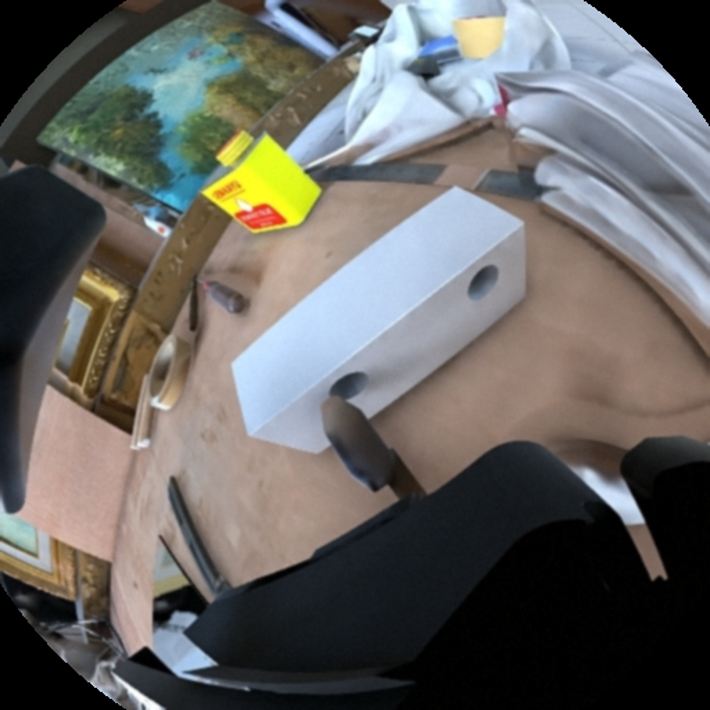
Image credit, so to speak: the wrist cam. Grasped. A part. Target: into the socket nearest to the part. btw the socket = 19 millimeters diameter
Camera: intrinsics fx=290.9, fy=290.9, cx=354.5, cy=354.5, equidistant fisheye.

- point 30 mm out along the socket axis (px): (382, 445)
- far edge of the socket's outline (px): (353, 397)
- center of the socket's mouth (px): (349, 387)
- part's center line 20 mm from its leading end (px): (356, 441)
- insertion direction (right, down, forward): [-0.42, -0.68, 0.60]
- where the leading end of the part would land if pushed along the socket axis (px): (326, 396)
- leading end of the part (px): (329, 402)
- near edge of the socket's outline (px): (344, 375)
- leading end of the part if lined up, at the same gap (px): (352, 393)
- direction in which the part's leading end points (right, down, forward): [-0.56, -0.72, 0.42]
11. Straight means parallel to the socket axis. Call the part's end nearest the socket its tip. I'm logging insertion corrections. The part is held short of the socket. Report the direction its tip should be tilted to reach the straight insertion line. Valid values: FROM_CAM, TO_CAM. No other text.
FROM_CAM
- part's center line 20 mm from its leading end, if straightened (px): (349, 442)
